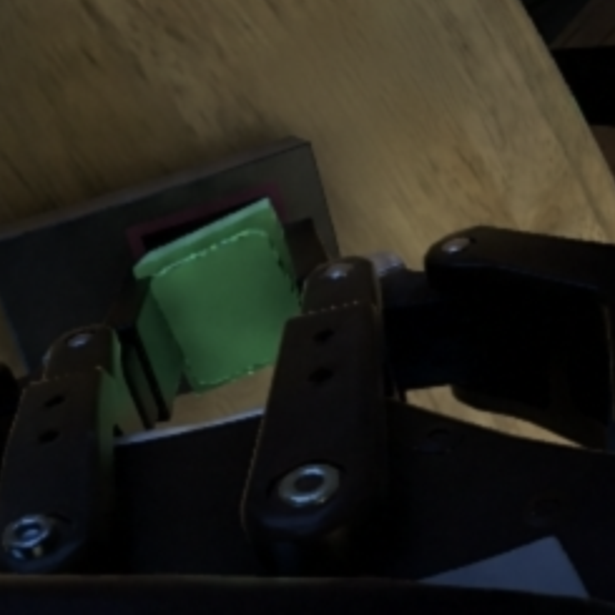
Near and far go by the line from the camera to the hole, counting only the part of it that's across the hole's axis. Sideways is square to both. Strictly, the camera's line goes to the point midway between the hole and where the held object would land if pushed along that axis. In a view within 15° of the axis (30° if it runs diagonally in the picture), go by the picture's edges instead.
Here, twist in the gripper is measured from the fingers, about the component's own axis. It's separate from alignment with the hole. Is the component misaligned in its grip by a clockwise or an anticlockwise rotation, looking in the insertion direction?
Anticlockwise
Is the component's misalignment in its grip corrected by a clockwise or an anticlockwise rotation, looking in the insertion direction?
Clockwise
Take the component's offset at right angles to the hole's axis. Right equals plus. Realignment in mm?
-1.4 mm
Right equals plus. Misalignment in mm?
1.4 mm
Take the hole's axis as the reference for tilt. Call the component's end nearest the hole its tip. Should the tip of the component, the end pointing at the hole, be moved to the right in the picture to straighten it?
No
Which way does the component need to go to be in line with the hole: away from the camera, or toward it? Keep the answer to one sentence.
It needs to go toward the camera.
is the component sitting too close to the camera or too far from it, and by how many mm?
too far from the camera, 1.3 mm
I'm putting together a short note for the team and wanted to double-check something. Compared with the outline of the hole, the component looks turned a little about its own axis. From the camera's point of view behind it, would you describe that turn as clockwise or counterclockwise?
Counterclockwise
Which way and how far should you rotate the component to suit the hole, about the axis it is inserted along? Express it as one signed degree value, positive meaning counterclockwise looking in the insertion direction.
-9°
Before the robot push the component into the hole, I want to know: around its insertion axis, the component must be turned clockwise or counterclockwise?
Clockwise
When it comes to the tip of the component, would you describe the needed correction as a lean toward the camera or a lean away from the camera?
Toward
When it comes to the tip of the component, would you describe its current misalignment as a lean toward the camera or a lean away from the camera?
Away
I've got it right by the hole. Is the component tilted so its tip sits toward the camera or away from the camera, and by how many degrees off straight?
Tip away from the camera, 12°
